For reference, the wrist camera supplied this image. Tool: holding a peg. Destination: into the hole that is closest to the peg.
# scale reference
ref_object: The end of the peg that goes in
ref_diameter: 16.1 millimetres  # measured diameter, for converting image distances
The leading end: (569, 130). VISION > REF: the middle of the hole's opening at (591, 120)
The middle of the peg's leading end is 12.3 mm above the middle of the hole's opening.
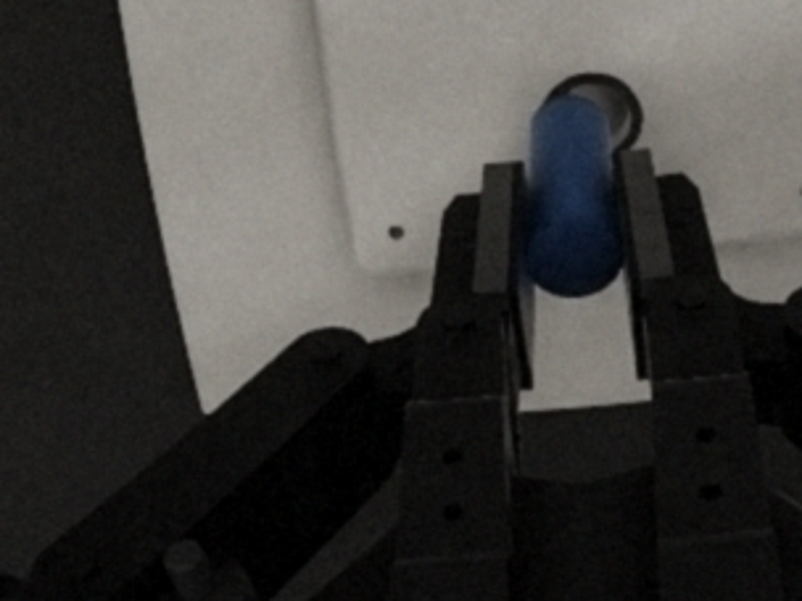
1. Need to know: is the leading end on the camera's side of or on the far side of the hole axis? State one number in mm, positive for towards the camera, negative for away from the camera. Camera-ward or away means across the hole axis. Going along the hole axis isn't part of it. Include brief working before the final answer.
Leading end at (569, 130), hole at (591, 120)
Gap along the axis ≈ 12.3 mm
Pushed straight in, it lands at (568, 109)
Its miss has a component of 12.5 px towards the camera
Scale that way ≈ 4.34 px/mm
Offset = 12.5 / 4.34 = 2.9 mm
Answer: 2.9

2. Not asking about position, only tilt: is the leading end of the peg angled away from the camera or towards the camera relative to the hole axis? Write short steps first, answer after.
If it were straight, the peg would be seen about 21° from end-on
It's seen about 25° from end-on
Its rear end leans 25 - 21 = 4° away from the camera, so its leading end points towards the camera
Answer: Towards

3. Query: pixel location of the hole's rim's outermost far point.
(593, 156)

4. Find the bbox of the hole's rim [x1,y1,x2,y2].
[551, 83, 631, 156]

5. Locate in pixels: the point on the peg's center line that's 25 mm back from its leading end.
(572, 187)

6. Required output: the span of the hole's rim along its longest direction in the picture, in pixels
80

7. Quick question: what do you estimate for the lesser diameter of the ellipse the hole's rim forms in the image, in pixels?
72

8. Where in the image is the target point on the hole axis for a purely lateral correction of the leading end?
(593, 141)

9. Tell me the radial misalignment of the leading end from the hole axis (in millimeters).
5.5
